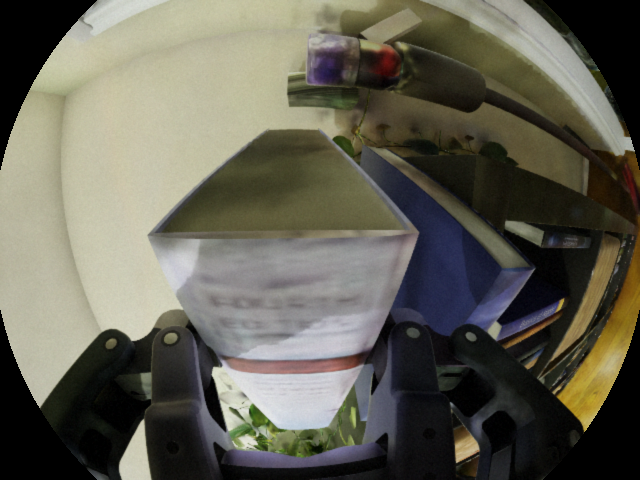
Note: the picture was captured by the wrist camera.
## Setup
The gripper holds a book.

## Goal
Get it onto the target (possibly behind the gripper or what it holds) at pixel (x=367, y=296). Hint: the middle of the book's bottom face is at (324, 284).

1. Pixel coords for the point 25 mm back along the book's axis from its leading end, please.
(294, 285)
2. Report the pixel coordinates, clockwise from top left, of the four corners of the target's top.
(362, 140), (501, 272), (360, 421), (339, 299)
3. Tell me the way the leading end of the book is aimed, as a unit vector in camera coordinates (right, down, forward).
[0.99, -0.02, 0.10]
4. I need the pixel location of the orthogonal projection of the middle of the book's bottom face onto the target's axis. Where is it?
(321, 298)
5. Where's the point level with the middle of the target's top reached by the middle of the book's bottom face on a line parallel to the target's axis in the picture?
(377, 281)
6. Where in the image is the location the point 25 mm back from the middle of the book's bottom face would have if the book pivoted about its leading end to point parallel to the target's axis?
(294, 284)
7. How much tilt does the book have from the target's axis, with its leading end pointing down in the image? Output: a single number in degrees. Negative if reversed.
-0.7
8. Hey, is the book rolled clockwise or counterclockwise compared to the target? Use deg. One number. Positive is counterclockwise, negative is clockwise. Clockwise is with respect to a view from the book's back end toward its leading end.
0.1
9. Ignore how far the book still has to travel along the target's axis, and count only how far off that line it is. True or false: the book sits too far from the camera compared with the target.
False
